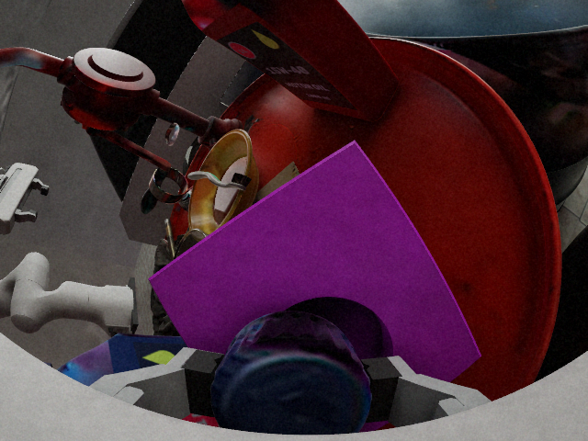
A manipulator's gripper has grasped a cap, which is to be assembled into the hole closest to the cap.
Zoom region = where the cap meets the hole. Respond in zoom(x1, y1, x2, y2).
zoom(100, 141, 400, 441)
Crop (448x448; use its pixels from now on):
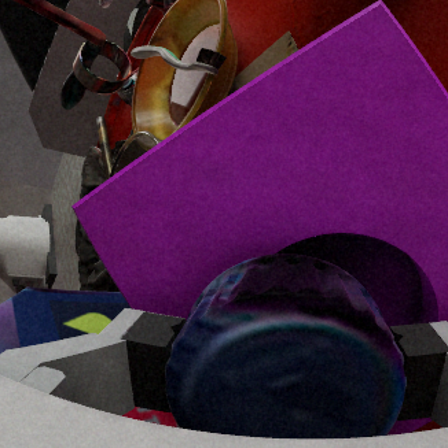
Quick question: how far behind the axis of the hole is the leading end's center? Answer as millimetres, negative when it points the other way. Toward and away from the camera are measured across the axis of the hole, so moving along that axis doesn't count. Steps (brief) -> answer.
Leading end at (285, 346), hole at (338, 330)
Gap along the axis ≈ 3.3 mm
Pushed straight in, it lands at (286, 341)
Its miss has a component of 12.1 px away from the viewer
Scale that way ≈ 3.4 px/mm
Offset = 12.1 / 3.4 = 3.6 mm
Answer: 3.6
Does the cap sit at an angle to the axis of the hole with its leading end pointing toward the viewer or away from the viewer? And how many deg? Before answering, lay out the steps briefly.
Leading end at (285, 346)
20 mm back along its center line: (285, 386)
If it were straight, that would be at (276, 391)
The difference has a component of 5.2 px toward the viewer
At about 3.86 px/mm, that's 5.2 / 3.86 = 1.3 mm
Its rear end leans asin(1.3 / 20) = 4° that way, so its leading end points away from the viewer
Answer: 4° away
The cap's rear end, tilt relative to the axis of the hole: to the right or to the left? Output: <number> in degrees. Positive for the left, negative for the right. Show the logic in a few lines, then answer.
Leading end at (285, 346)
20 mm back along its center line: (285, 386)
If it were straight, that would be at (276, 391)
The difference has a component of 8.5 px to the right
At about 5.12 px/mm, that's 8.5 / 5.12 = 1.7 mm
Its rear end leans asin(1.7 / 20) = 5° that way, so its leading end points to the left
Answer: -5
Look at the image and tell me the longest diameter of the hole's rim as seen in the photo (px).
203
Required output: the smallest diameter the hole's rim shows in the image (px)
174
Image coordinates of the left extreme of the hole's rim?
(235, 325)
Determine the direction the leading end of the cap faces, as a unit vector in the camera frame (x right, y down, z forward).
[-0.01, 0.16, 0.99]
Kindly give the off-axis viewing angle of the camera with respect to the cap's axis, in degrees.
25
